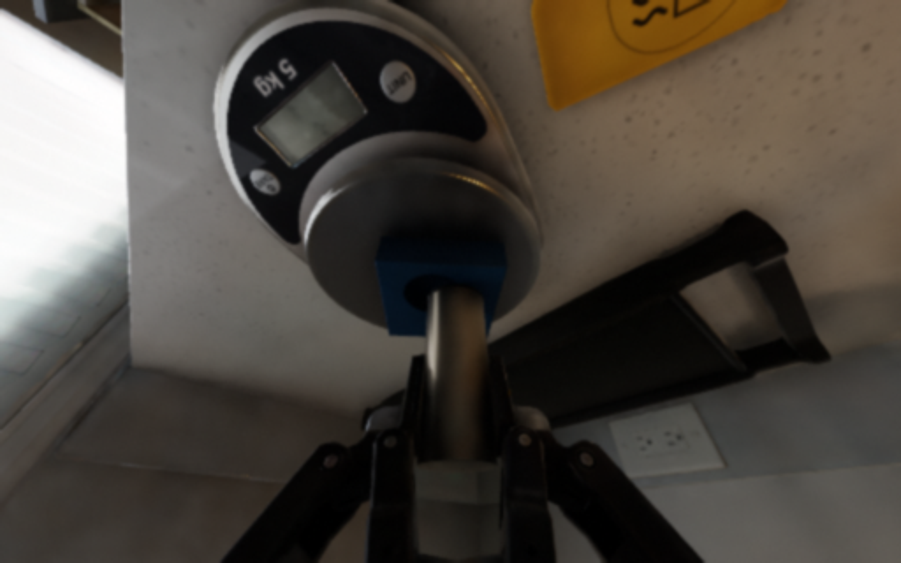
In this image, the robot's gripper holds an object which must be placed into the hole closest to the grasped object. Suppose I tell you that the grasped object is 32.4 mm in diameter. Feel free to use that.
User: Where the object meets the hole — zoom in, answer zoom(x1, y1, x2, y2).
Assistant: zoom(300, 210, 600, 510)
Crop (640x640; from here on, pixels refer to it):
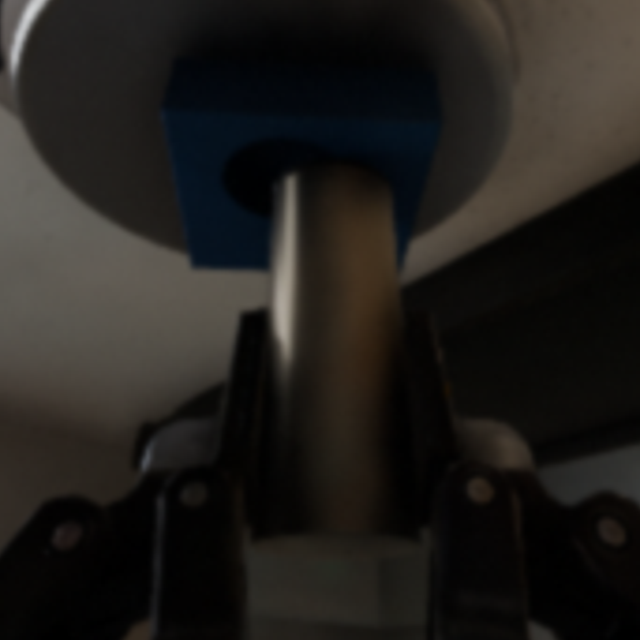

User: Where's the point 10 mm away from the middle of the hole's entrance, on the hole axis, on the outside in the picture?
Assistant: (284, 212)

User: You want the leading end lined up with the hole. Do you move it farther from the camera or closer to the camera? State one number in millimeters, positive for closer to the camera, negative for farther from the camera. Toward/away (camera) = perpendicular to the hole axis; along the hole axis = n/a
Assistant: 3.0

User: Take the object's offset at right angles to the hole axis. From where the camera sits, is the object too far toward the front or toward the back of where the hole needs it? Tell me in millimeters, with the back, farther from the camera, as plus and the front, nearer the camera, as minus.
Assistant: +3.0 mm

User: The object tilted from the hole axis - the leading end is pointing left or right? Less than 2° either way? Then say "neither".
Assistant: neither

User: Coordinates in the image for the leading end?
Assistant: (332, 195)

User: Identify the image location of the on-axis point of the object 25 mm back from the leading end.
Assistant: (333, 277)

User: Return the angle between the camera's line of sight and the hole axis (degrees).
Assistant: 50

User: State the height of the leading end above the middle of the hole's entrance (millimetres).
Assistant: 1.5

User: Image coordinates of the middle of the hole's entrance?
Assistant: (286, 182)

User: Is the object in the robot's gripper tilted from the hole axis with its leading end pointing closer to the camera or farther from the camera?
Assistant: closer

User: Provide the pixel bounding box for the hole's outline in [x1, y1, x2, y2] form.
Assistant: [222, 137, 350, 220]

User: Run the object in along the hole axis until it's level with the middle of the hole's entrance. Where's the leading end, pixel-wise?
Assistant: (332, 191)

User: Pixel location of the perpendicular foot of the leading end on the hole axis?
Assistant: (286, 186)

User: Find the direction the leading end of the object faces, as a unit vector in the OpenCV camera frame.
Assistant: [0.00, -0.76, 0.65]

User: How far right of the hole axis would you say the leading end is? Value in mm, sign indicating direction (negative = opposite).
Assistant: 12.6
